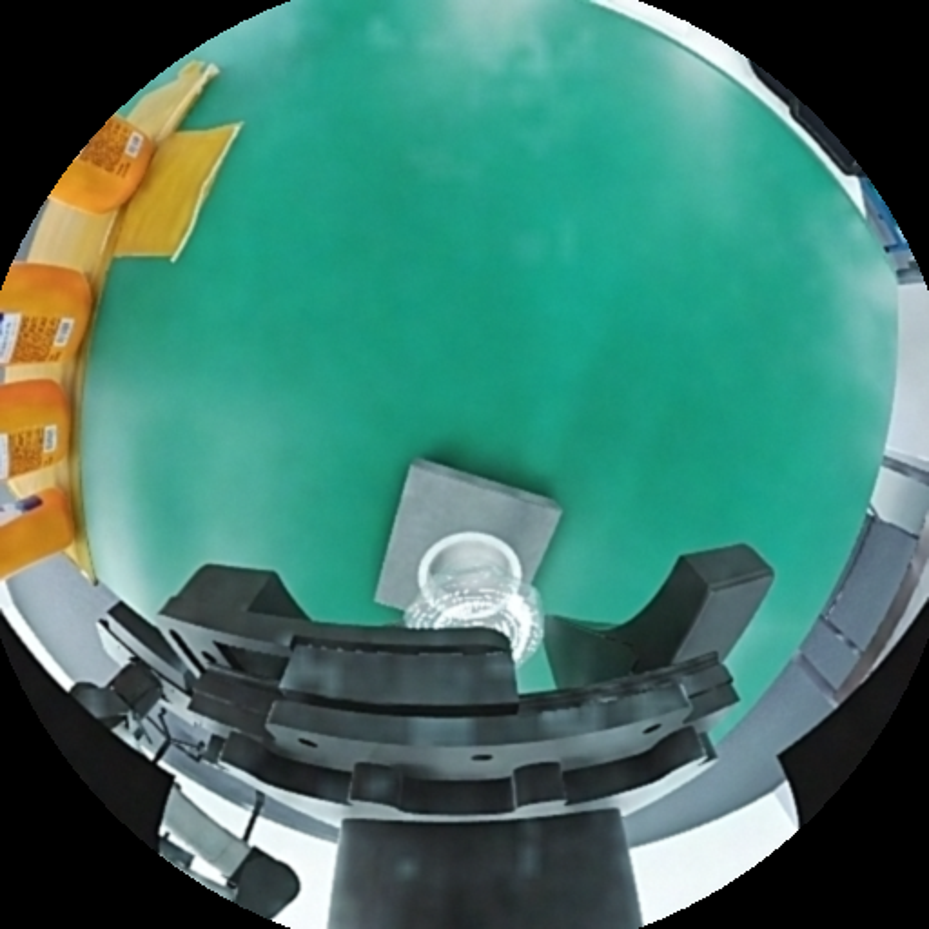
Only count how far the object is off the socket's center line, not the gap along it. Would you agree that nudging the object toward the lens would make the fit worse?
No
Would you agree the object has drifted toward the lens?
No
